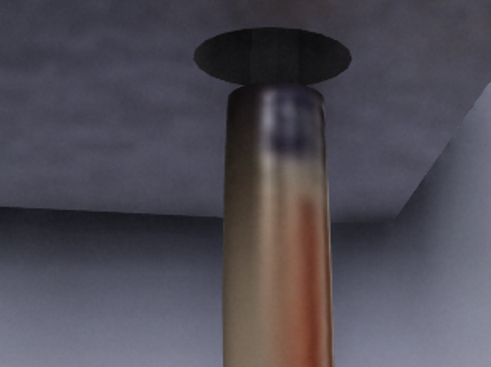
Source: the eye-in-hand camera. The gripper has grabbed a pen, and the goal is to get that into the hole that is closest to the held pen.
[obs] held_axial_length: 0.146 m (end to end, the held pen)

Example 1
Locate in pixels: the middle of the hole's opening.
[272, 59]

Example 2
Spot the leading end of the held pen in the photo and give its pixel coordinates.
[275, 99]

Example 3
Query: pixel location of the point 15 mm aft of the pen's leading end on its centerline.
[278, 250]

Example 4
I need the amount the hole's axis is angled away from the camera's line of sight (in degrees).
66

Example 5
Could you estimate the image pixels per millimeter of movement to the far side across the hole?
4.5

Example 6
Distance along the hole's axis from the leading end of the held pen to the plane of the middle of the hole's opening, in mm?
3.2 mm

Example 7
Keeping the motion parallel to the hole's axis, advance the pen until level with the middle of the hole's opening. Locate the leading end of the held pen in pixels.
[275, 67]

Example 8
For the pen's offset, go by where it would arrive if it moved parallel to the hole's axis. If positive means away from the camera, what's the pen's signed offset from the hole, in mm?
+1.9 mm

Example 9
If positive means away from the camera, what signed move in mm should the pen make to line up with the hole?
-1.9 mm

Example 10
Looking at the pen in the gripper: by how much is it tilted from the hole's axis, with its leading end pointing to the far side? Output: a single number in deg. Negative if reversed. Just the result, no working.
1

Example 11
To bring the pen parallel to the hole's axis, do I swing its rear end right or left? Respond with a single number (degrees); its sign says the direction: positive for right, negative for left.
-1

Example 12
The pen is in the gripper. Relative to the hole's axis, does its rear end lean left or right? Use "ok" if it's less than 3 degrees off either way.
ok
